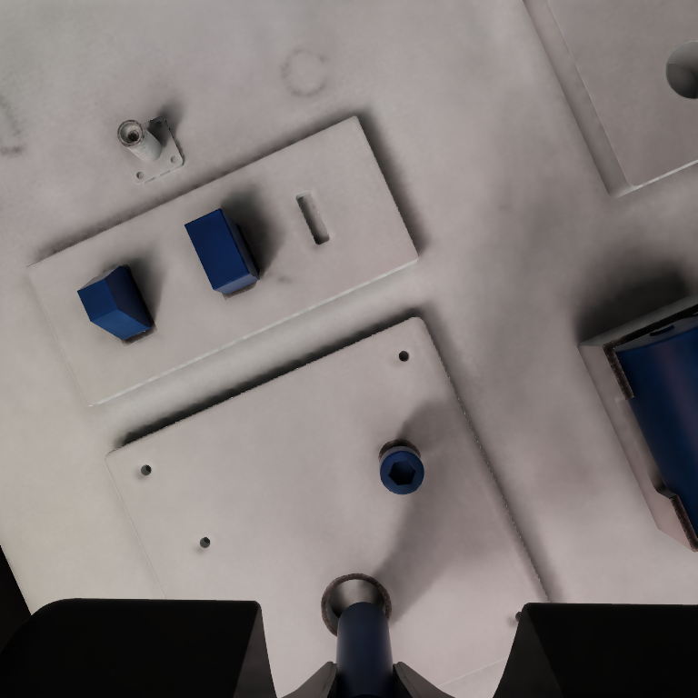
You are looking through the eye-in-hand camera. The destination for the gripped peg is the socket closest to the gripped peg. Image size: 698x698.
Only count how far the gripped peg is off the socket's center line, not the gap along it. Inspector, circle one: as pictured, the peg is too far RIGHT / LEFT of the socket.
Right
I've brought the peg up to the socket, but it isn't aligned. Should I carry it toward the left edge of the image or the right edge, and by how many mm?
The left edge, 2.1 mm
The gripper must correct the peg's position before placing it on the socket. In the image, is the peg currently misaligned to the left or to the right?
To the right
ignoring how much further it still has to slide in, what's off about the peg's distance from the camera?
it's too far
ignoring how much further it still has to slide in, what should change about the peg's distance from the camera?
make it closer
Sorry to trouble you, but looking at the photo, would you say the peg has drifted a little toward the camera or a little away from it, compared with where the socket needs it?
away
